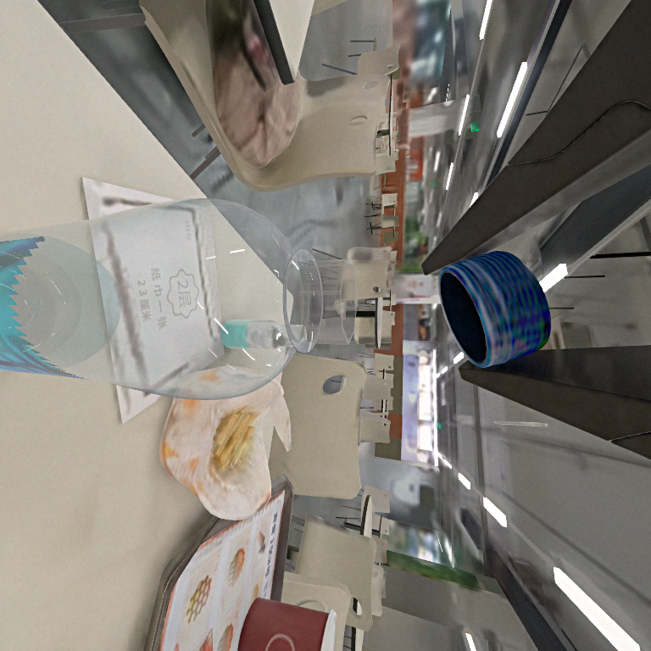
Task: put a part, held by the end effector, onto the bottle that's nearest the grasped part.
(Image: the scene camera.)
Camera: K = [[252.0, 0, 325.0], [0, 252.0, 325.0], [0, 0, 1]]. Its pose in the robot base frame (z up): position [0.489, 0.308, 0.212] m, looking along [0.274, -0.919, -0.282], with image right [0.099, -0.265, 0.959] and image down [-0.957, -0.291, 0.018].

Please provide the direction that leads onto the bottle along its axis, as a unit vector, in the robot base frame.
[0.00, 0.00, -1.00]
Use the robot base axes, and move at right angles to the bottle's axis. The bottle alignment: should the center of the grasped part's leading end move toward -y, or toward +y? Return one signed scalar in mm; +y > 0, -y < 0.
8
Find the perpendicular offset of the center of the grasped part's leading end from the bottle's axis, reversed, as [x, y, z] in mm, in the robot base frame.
[2.2, 8.3, 0.0]
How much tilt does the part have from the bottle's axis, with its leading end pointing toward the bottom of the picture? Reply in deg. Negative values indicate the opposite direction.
19.5
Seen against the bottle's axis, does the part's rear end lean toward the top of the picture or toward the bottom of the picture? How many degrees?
Up, 19.5°
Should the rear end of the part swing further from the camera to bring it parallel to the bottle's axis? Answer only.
No
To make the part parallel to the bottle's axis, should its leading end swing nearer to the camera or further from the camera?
Further
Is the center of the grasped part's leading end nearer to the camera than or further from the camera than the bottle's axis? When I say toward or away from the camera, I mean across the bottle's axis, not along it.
Further
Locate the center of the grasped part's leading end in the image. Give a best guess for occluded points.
(459, 317)
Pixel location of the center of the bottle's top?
(349, 301)
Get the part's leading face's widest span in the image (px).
108 px
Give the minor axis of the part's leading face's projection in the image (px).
34 px
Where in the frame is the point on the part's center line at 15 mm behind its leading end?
(511, 301)
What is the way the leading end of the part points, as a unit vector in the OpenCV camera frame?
[-0.93, 0.32, 0.19]
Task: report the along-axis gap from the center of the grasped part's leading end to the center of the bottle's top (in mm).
33 mm
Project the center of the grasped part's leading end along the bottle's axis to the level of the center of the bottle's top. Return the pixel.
(353, 316)
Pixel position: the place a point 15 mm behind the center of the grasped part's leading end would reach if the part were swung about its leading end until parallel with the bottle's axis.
(516, 318)
